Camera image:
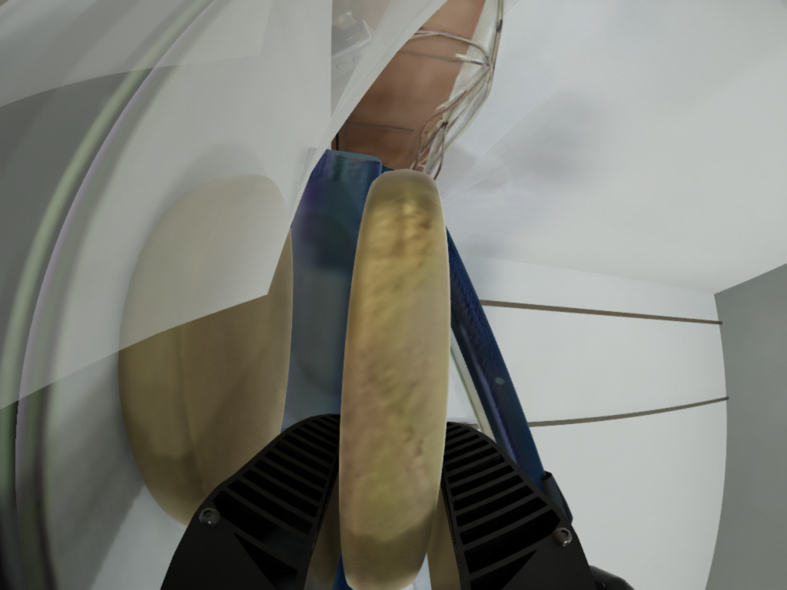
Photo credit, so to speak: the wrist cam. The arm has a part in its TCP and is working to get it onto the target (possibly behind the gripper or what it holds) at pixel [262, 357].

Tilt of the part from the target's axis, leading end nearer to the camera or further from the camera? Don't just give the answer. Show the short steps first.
If it were straight, the part would be seen about 93° from end-on
It's seen about 87° from end-on
Its back end leans 93 - 87 = 6° nearer to the camera, so its leading end points further from the camera
=> Further

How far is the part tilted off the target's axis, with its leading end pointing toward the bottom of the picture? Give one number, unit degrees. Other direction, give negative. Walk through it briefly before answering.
Leading end at [367, 381]
10 mm back along its center line: [395, 383]
If it were straight, that would be at [394, 383]
The difference has a component of 0.1 px toward the top of the picture
At about 2.75 px/mm, that's 0.1 / 2.75 = 0.0 mm
Its back end leans asin(0.0 / 10) = 0° that way
=> 0

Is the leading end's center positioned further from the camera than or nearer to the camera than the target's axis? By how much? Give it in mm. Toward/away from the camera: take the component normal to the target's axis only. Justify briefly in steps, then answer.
Leading end at [367, 381], target at [262, 357]
Gap along the axis ≈ 44.0 mm
Pushed straight on, it lands at [247, 370]
Its miss has a component of 13.5 px nearer to the camera
Scale that way ≈ 0.66 px/mm
Offset = 13.5 / 0.66 = 20.5 mm
=> 20.5 mm nearer
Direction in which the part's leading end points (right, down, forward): [-1.00, -0.06, 0.00]
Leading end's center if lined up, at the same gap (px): [365, 367]
